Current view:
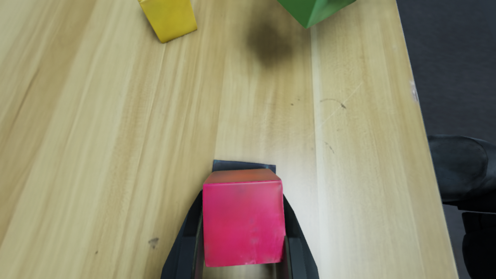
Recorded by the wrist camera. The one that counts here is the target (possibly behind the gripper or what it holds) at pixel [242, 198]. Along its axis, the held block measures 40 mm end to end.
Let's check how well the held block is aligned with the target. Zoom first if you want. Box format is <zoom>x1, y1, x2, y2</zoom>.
<zoom>150, 119, 310, 279</zoom>
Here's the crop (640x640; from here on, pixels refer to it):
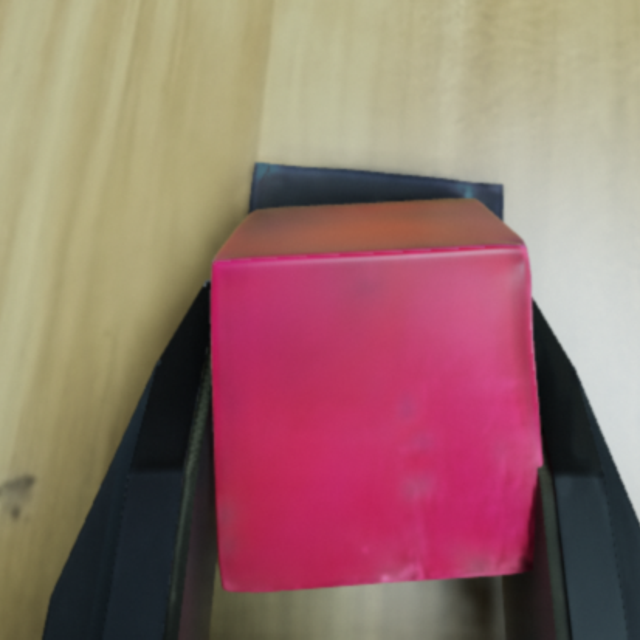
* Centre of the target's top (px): (369, 316)
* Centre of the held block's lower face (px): (371, 317)
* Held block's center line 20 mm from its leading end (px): (375, 356)
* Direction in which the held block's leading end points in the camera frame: [-0.06, 0.04, 1.00]
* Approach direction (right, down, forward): [-0.02, 0.28, 0.96]

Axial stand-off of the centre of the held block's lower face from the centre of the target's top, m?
Unclear from nearly end-on: probably 0.000 to 0.013 m. A look from the side would help.
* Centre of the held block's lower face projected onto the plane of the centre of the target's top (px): (371, 315)

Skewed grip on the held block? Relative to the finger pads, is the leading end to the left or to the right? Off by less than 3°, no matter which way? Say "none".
none

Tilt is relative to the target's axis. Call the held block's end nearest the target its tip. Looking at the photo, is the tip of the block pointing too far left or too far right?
It's pointing too far left.

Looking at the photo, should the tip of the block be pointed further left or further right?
It should be pointed further right.

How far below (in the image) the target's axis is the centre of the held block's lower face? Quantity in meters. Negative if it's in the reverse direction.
0.000

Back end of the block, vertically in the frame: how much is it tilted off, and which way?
14°, down

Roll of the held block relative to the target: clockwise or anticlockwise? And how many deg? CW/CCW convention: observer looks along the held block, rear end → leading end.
6° anticlockwise

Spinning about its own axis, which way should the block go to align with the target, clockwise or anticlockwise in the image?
It should go clockwise.

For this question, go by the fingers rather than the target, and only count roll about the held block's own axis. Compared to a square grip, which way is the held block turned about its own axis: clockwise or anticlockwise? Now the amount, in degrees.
6° anticlockwise
